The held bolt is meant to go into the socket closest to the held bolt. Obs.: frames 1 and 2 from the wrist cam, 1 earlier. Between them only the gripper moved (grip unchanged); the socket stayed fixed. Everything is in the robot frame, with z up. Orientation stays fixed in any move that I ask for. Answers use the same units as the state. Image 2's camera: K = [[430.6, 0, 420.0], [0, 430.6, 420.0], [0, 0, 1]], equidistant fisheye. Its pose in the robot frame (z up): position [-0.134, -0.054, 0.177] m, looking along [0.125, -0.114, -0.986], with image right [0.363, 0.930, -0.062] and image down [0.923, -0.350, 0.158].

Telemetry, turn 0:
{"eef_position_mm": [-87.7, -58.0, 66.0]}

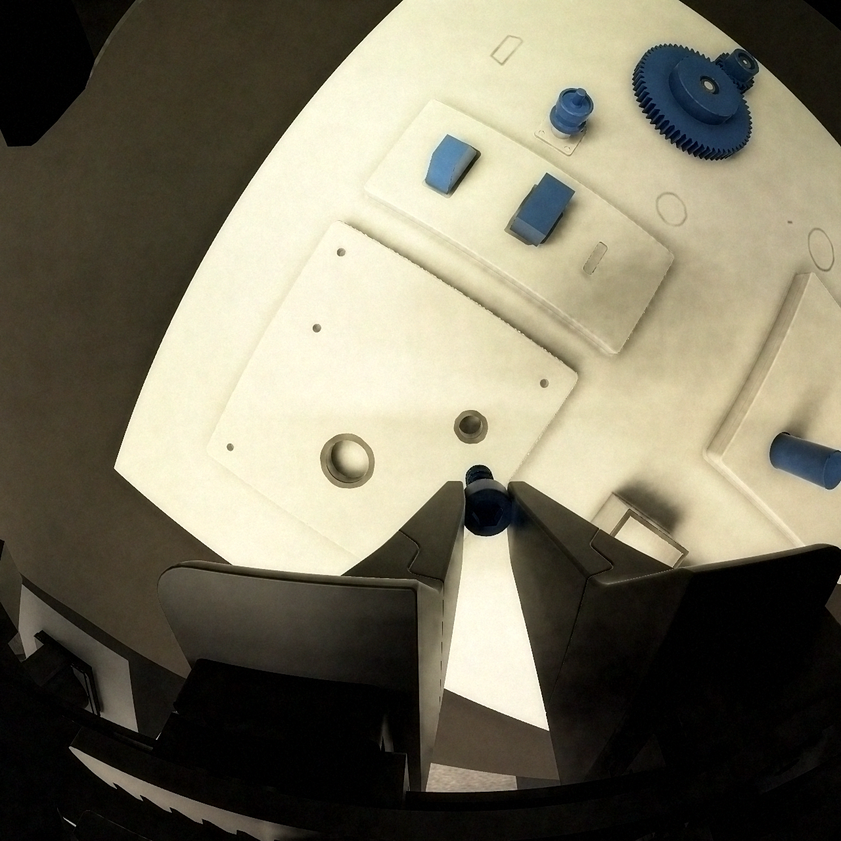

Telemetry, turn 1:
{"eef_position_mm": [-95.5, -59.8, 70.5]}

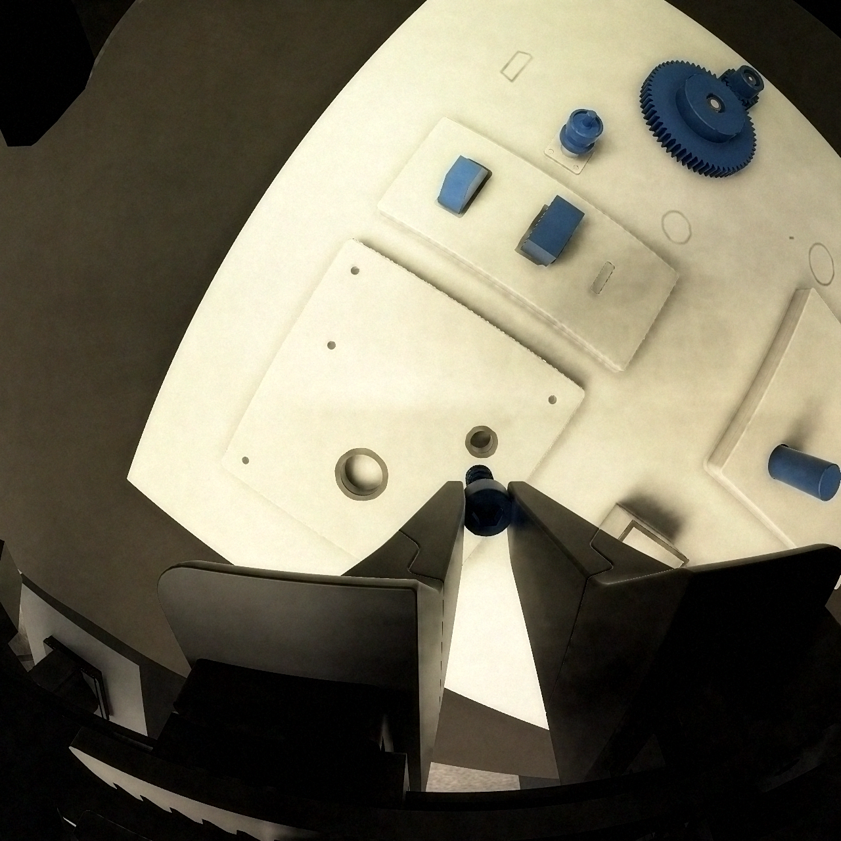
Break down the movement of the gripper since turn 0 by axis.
[-7.8, -1.8, 4.5]
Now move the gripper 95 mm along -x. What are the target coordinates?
[-190.5, -59.8, 70.5]
